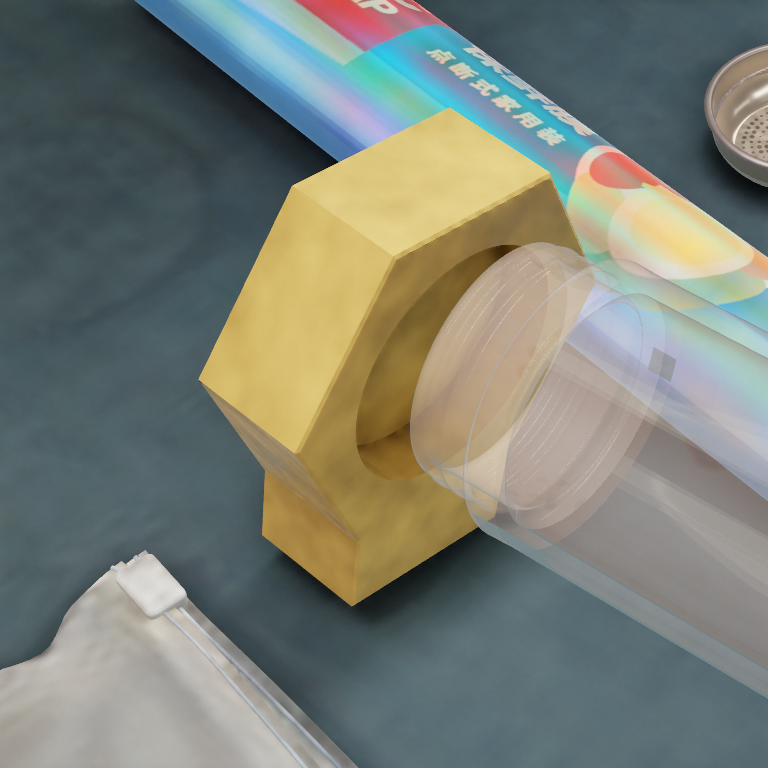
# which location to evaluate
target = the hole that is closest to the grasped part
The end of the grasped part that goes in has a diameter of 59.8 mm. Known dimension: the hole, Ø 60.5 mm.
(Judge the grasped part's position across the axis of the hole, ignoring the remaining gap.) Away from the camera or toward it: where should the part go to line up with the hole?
Toward it
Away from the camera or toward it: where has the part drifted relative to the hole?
Away from it
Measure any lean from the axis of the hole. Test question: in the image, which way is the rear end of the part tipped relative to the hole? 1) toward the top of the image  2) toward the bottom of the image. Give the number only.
1
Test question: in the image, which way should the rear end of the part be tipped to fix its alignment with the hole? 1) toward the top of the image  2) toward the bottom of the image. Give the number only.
2
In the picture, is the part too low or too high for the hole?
It's too high in the picture.
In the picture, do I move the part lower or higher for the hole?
Move it lower in the picture.
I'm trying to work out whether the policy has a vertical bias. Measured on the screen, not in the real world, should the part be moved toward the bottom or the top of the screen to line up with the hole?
Bottom
